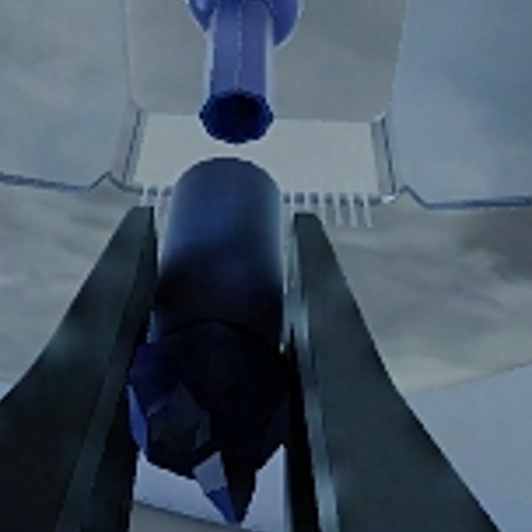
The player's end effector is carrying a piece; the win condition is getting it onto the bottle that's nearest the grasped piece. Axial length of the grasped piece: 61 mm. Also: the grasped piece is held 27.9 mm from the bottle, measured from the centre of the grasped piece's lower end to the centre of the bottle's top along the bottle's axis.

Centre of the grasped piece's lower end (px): (226, 205)
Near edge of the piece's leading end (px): (230, 155)
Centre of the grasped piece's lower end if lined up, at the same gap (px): (228, 216)
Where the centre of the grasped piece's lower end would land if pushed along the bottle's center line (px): (234, 106)
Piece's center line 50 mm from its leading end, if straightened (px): (201, 463)
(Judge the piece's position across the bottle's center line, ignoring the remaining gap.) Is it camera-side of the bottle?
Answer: Yes.
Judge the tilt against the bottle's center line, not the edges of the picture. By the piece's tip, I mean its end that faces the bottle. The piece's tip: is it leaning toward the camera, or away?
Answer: away
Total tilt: 14°
